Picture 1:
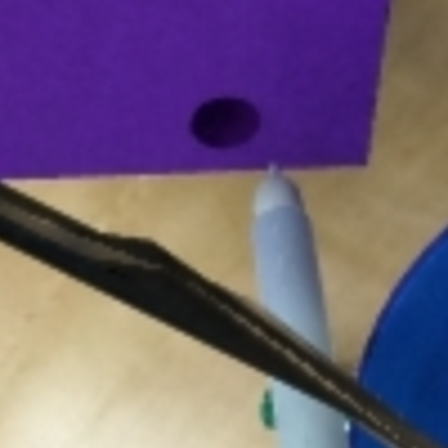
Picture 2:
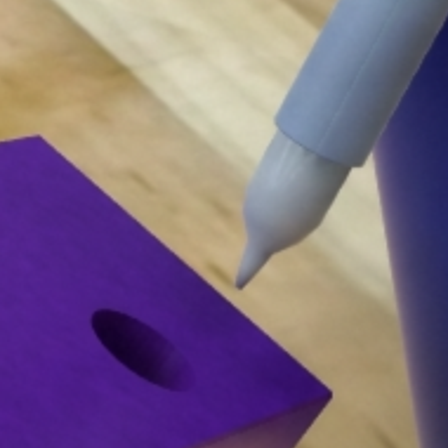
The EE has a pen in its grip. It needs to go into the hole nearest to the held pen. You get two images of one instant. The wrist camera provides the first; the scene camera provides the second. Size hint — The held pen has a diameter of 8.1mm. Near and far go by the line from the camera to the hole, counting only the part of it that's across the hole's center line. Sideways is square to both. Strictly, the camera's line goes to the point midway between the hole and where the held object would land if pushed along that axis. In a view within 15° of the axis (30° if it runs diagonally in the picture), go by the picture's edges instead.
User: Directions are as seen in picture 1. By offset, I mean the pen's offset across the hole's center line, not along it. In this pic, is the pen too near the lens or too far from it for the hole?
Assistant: Too far
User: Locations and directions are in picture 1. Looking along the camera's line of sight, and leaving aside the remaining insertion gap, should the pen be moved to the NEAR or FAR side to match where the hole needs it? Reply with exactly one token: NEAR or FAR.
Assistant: NEAR
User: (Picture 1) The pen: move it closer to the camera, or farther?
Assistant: Closer
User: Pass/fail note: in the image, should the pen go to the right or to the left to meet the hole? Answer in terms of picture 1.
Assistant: To the left
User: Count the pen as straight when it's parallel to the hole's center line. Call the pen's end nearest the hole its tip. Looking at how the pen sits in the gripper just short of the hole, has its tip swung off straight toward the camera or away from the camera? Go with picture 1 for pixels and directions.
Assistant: Its tip has swung 7.2° away from the camera.
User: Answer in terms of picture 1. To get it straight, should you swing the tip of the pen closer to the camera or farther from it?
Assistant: closer
